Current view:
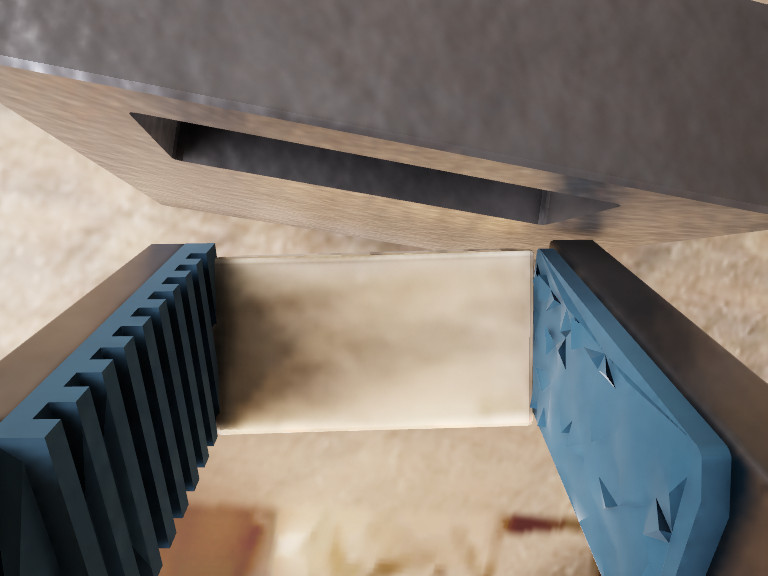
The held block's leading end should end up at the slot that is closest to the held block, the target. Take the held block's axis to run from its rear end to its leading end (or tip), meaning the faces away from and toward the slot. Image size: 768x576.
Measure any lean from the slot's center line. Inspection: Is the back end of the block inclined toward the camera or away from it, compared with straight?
The back end is inclined 6° away from the camera.
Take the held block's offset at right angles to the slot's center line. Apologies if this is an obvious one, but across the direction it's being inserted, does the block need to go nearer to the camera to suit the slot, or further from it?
nearer
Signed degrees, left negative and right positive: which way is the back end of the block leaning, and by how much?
+10°
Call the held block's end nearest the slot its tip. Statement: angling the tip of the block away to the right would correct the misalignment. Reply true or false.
true
